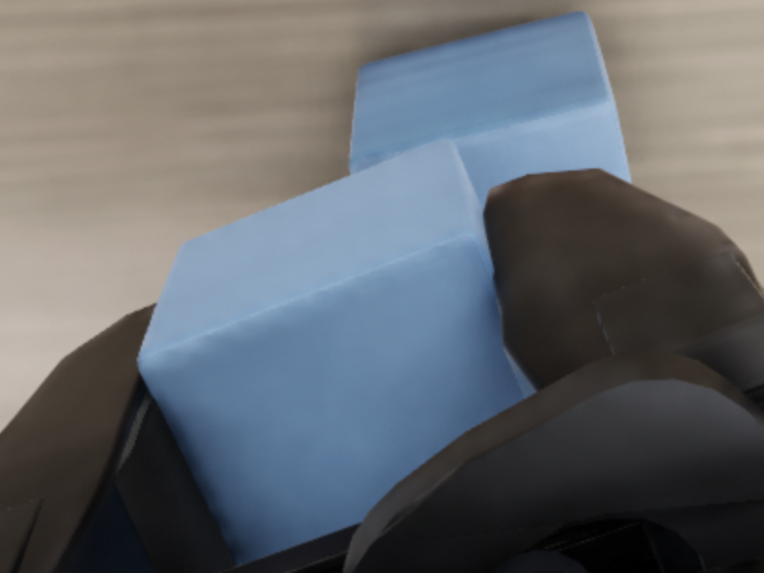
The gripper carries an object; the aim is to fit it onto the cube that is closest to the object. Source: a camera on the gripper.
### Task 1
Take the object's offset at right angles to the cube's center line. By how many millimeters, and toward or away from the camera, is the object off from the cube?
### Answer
3.9 mm toward the camera.
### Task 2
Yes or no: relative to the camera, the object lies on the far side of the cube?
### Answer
No
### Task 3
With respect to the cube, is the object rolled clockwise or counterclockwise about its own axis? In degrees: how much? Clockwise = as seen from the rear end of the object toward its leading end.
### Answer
Counterclockwise, 9 degrees
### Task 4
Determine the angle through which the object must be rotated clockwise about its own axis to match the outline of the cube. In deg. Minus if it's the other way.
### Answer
9
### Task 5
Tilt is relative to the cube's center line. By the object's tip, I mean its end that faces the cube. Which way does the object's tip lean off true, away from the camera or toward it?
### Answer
Away
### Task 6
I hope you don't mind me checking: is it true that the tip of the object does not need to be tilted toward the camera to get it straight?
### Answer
No
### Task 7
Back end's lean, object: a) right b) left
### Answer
a
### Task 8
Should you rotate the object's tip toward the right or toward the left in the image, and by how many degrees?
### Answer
Toward the right, 2°
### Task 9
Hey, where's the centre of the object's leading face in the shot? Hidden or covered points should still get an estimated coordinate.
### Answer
(367, 316)
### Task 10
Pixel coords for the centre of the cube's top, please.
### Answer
(506, 244)
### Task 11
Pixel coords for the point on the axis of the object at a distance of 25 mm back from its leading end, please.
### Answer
(365, 435)
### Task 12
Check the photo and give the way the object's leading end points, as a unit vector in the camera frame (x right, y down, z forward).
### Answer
[0.07, -0.23, 0.97]
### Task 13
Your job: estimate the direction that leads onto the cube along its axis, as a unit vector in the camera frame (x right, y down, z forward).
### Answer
[0.08, -0.40, 0.91]
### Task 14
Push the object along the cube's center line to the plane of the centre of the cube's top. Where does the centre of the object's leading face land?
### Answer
(370, 219)
